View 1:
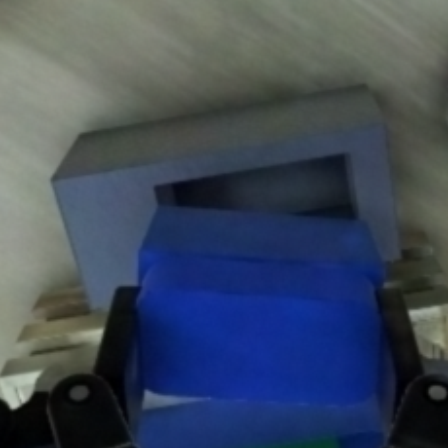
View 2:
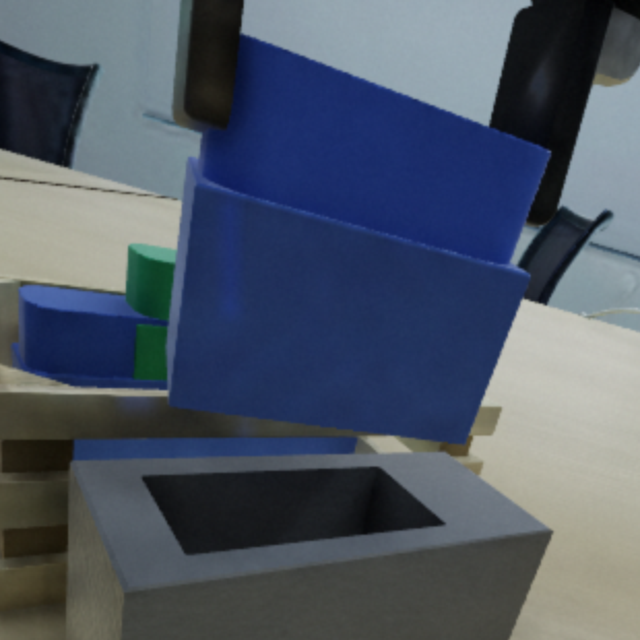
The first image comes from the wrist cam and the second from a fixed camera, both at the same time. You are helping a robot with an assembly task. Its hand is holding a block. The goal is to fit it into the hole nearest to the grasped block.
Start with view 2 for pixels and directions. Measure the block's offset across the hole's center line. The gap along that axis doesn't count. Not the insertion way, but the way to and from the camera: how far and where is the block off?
5.0 mm too far from the camera
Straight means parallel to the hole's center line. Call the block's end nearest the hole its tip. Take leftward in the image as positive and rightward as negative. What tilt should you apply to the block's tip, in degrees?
-2°
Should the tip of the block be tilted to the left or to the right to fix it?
The tip should be tilted to the right.
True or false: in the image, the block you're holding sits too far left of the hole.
True
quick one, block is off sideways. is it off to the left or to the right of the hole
to the left
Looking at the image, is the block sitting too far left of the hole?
Yes
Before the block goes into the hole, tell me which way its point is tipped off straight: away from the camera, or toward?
Away
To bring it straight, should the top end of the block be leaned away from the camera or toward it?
Lean it 5 degrees away from the camera.
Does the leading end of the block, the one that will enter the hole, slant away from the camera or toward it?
away
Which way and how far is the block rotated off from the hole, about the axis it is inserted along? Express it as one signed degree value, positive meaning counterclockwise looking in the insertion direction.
-15°
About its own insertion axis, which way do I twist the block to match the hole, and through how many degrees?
Counterclockwise, through 15 degrees.
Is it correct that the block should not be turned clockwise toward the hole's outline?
Yes
